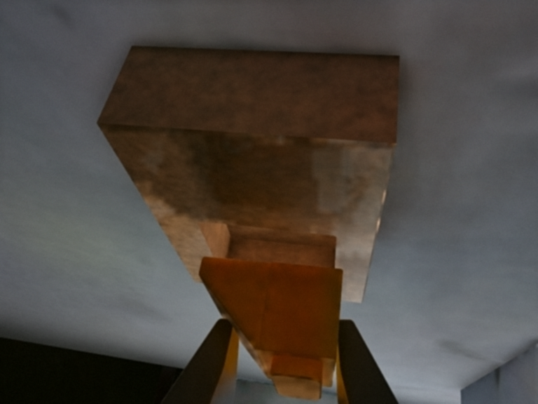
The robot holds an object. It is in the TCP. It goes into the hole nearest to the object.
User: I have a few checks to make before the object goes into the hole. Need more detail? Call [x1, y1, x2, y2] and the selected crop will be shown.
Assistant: [100, 70, 420, 390]
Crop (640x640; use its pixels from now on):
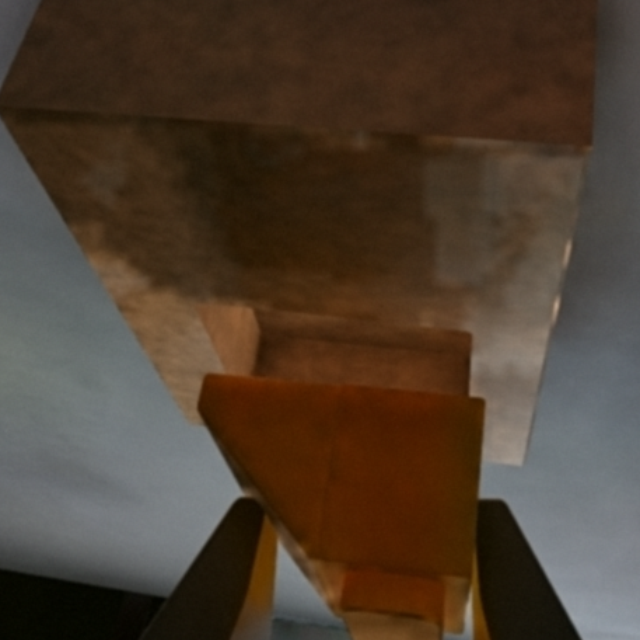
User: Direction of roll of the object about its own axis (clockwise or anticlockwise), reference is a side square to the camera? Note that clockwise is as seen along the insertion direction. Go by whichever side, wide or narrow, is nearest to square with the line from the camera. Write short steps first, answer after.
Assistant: Across its leading end, its midline runs from [229, 421] to [479, 448]
Square to the camera, that would run from [227, 416] to [478, 453]
So it's rolled about 7° anticlockwise
Answer: Anticlockwise
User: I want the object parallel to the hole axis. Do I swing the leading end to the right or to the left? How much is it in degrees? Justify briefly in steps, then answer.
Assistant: Leading end at [352, 434]
20 mm back along its center line: [328, 599]
If it were straight, that would be at [324, 599]
The difference has a component of 4.2 px to the right
At about 8.73 px/mm, that's 4.2 / 8.73 = 0.5 mm
Its back end leans asin(0.5 / 20) = 1° that way, so its leading end points to the left
Answer: 1° right
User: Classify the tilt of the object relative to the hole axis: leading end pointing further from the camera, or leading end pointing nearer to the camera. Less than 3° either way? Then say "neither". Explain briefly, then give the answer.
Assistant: If it were straight, the object would be seen about 70° from end-on
It's seen about 70° from end-on
Its back end leans 70 - 70 = 0°
Answer: neither
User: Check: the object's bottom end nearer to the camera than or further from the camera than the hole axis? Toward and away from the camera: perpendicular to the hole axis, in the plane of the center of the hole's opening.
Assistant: Nearer
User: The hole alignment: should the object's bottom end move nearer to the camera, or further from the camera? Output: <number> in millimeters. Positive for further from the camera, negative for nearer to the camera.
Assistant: +11.1
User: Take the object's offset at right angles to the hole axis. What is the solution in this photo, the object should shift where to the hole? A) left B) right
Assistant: A
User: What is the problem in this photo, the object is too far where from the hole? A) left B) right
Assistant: B
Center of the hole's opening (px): [342, 376]
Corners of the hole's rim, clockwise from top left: [192, 302], [472, 330], [466, 438], [243, 410]
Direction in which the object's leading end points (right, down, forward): [0.14, -0.85, 0.50]
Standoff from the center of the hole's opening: 12.4 mm
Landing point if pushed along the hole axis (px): [366, 346]
